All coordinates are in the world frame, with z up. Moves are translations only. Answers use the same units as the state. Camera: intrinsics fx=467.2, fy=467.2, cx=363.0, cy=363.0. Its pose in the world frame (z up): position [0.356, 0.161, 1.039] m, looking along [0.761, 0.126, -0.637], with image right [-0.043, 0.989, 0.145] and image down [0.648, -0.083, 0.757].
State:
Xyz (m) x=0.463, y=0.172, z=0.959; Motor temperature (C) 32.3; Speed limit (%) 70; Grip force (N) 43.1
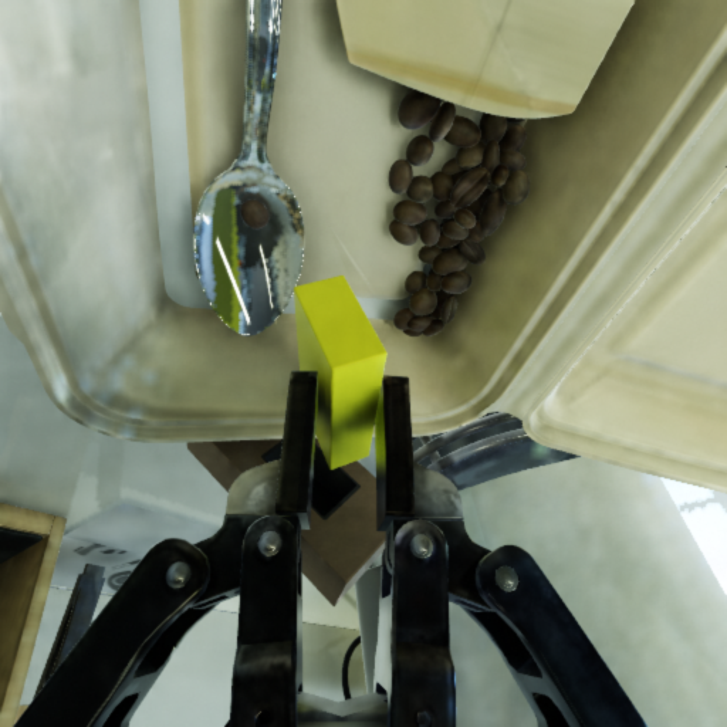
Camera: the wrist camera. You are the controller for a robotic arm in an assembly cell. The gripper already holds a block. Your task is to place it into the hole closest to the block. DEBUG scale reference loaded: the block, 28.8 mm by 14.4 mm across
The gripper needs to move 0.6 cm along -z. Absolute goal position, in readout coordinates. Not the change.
x=0.463, y=0.172, z=0.953
